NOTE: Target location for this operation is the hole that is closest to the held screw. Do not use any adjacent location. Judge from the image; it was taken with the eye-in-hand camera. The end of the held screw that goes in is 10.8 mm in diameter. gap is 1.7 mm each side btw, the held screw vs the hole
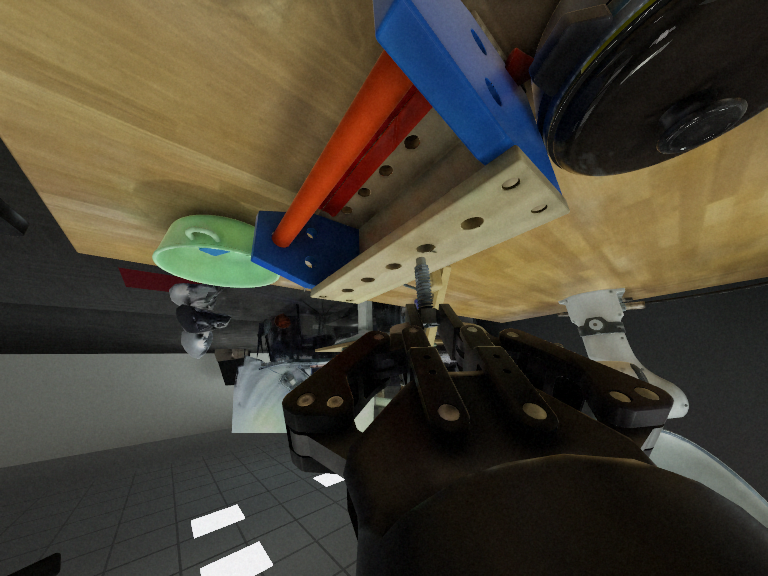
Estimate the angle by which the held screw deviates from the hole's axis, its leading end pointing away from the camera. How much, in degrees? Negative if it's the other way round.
+0.7
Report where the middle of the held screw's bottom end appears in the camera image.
(420, 258)
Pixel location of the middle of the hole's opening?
(425, 248)
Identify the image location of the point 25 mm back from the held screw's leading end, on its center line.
(423, 289)
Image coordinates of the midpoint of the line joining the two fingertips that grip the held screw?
(426, 316)
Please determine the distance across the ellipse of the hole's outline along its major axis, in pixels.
19
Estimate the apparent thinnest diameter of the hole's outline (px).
8
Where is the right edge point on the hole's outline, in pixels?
(435, 247)
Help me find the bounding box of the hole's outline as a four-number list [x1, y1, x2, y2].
[416, 244, 435, 252]
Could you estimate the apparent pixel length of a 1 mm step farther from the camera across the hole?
0.6
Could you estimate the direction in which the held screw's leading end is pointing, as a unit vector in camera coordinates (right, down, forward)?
[-0.04, -0.94, 0.33]
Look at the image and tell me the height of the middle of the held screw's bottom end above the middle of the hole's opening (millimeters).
8.9
